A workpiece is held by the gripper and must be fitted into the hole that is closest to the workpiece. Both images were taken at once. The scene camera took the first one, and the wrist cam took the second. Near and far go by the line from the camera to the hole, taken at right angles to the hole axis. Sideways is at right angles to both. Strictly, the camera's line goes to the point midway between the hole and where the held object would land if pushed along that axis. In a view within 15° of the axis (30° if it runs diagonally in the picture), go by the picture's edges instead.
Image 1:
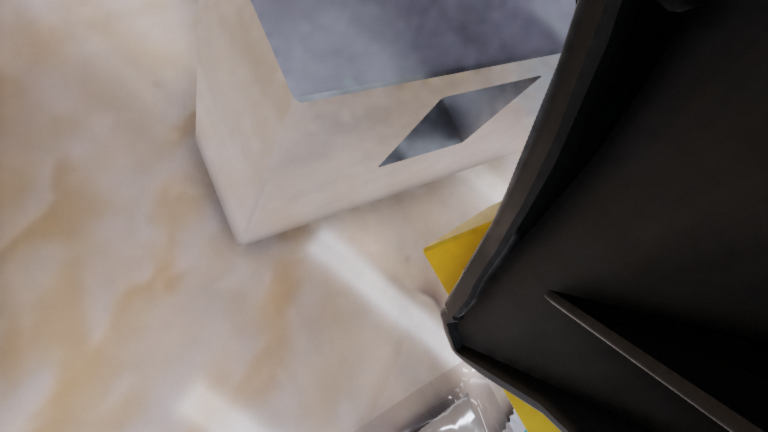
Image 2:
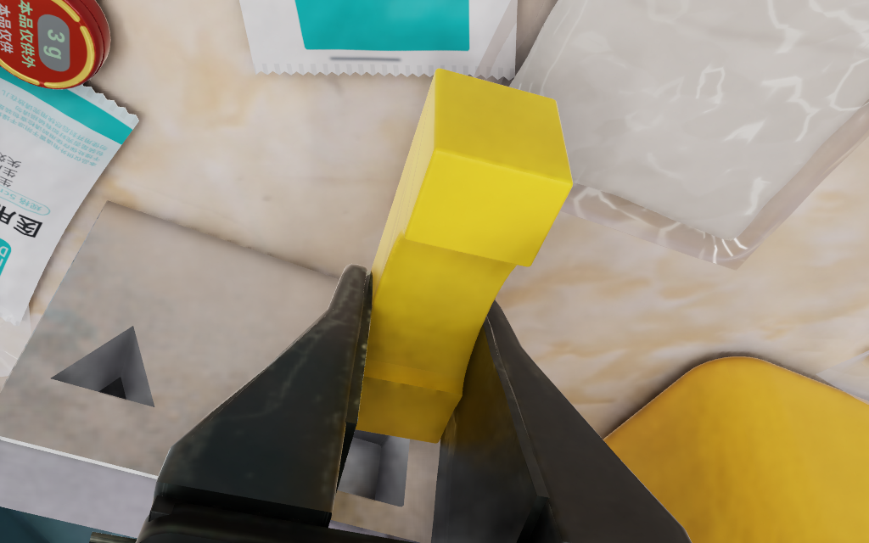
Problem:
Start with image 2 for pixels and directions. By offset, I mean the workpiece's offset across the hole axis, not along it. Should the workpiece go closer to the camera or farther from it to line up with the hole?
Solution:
Closer
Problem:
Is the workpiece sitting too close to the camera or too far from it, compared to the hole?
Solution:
Too far
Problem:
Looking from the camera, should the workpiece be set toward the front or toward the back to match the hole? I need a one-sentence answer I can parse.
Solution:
It should be set toward the front.
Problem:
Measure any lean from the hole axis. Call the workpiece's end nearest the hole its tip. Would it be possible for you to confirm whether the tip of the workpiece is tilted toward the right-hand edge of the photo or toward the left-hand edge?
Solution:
It is tilted toward the right-hand edge.
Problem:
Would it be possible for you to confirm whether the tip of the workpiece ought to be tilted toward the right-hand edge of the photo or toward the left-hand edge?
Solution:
It ought to be tilted toward the left-hand edge.
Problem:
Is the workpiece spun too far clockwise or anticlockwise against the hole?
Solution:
anticlockwise
